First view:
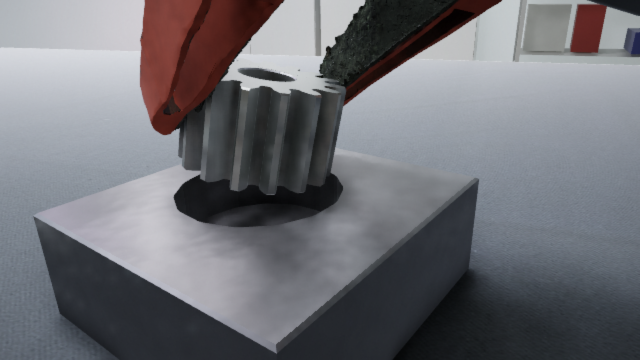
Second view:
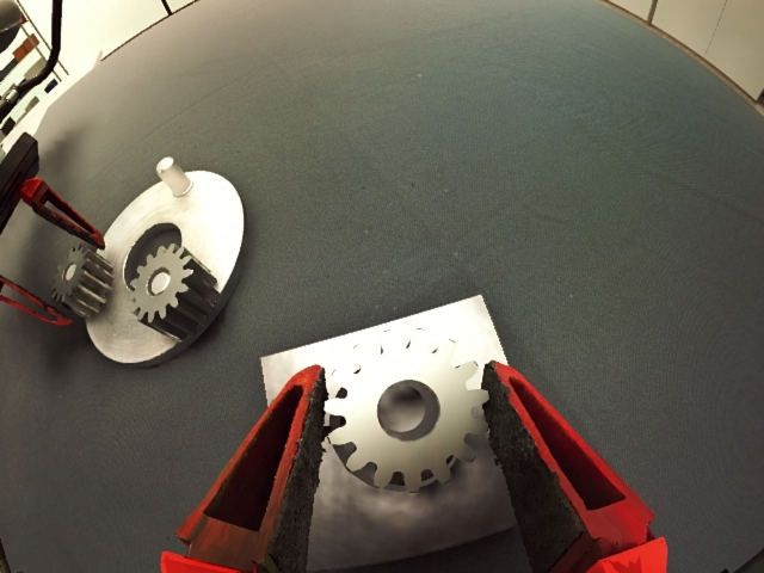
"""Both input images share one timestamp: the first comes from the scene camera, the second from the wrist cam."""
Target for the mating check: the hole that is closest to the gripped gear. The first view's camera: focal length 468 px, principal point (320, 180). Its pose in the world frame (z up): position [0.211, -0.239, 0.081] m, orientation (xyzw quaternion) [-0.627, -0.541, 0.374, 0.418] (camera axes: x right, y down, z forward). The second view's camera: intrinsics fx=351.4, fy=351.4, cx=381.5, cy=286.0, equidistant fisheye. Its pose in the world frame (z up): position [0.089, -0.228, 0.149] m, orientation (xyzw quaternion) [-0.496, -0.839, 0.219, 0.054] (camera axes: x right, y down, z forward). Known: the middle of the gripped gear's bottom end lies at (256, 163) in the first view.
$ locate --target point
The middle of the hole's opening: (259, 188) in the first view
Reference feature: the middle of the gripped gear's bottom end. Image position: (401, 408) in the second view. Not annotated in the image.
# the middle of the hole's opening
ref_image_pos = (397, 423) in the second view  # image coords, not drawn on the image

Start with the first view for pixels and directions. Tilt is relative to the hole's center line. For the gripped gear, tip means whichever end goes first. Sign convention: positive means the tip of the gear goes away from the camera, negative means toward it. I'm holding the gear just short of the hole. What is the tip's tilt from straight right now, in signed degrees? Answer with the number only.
1.9
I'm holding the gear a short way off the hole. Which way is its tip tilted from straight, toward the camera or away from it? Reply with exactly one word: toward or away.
away
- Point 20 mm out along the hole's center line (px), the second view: (390, 419)
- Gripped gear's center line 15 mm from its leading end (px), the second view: (405, 409)
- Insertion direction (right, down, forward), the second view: [0.13, 0.42, 0.90]
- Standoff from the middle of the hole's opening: 0.59 cm
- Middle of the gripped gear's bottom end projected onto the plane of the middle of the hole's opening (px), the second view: (402, 409)
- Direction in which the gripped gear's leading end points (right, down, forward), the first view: [-0.17, 0.91, 0.37]
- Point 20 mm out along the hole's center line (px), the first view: (254, 118)
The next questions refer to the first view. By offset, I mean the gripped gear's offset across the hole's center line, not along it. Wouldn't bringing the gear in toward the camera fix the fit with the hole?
Yes
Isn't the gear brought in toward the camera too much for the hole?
No
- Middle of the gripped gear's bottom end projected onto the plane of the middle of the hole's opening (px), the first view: (257, 182)
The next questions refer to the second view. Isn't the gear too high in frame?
Yes
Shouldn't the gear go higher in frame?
No
